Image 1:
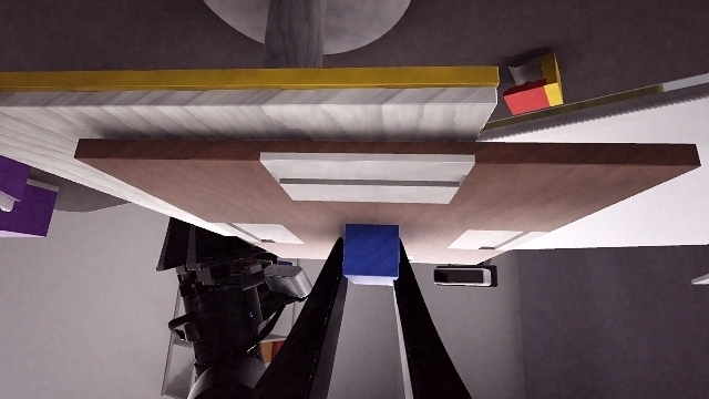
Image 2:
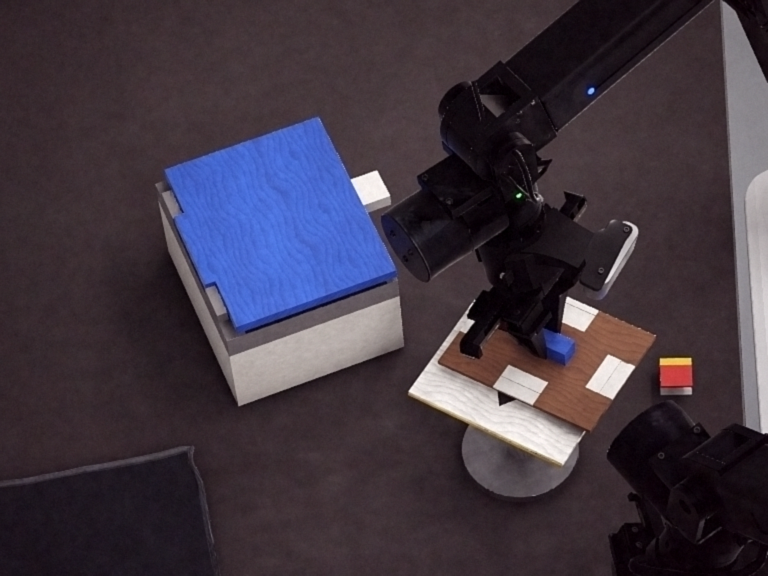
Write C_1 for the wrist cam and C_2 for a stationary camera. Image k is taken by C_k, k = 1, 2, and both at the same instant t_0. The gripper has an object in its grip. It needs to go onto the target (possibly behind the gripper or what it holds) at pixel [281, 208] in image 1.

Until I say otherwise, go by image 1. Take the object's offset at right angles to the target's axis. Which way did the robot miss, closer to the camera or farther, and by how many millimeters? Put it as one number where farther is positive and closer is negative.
+2.5 mm

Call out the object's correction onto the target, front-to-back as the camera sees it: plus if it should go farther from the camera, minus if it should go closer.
-2.5 mm

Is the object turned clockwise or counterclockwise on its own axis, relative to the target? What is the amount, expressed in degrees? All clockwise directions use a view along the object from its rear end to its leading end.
Clockwise, 1°

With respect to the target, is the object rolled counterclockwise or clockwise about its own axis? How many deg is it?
Clockwise, 1°

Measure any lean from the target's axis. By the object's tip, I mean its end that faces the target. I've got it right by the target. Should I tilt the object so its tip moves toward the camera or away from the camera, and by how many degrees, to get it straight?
Tip toward the camera, 2°

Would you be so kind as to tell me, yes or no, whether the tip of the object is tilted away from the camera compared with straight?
Yes
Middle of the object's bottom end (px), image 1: (374, 226)
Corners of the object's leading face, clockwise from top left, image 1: (77, 137), (697, 142), (475, 257), (282, 250)
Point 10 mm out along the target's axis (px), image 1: (278, 236)
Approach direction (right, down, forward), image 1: [0.04, -0.97, 0.25]
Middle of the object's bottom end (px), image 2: (546, 351)
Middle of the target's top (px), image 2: (518, 379)
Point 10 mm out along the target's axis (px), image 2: (517, 371)
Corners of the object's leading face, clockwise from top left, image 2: (505, 272), (656, 338), (590, 433), (437, 363)
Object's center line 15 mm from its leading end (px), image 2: (545, 340)
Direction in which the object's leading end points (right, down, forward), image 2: [0.09, 0.61, 0.79]
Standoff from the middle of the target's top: 4.2 mm
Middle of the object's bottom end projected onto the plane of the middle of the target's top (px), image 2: (546, 354)
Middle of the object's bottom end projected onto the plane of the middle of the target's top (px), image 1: (374, 215)
